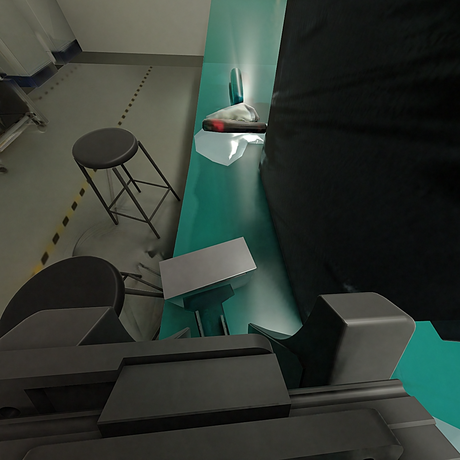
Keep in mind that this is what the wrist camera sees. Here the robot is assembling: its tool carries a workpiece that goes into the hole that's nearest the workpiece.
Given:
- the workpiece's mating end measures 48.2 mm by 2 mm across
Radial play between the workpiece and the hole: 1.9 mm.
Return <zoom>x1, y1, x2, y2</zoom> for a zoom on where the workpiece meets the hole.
<zoom>130, 240, 280, 390</zoom>
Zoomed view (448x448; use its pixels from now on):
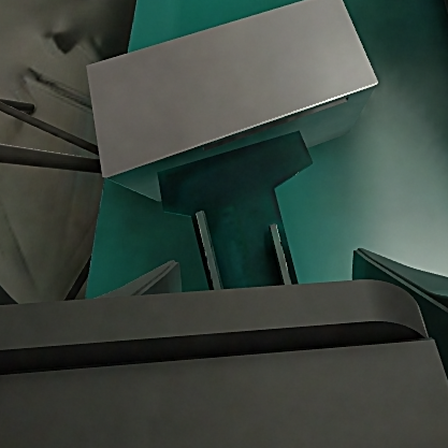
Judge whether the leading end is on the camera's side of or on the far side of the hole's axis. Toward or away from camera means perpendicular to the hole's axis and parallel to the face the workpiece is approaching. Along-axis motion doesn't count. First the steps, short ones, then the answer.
Leading end at [230, 149], hole at [277, 123]
Gap along the axis ≈ 3.4 mm
Pushed straight in, it lands at [227, 139]
Its miss has a component of 1.6 px towards the camera
Scale that way ≈ 0.65 px/mm
Offset = 1.6 / 0.65 = 2.5 mm
Final answer: Camera's side
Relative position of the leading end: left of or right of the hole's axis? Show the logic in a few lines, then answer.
Leading end at [230, 149], hole at [277, 123]
Gap along the axis ≈ 3.4 mm
Pushed straight in, it lands at [227, 139]
Its miss has a component of 52.9 px left
Scale that way ≈ 3.02 px/mm
Offset = 52.9 / 3.02 = 17.5 mm
Final answer: Left
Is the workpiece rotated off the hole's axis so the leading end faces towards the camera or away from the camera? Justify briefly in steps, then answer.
If it were straight, the workpiece would be seen about 79° from end-on
It's seen about 75° from end-on
Its tail end leans 79 - 75 = 4° towards the camera, so its leading end points away from the camera
Final answer: Away
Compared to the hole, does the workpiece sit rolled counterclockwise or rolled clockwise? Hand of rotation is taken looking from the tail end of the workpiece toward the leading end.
Clockwise
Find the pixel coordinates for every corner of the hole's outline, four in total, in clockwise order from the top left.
[202, 147], [348, 96], [346, 101], [204, 150]
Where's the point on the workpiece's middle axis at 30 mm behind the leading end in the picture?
[255, 248]
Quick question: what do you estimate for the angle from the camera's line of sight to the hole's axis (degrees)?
78 degrees
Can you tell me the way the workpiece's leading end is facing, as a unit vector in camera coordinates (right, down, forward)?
[-0.32, -0.79, 0.52]
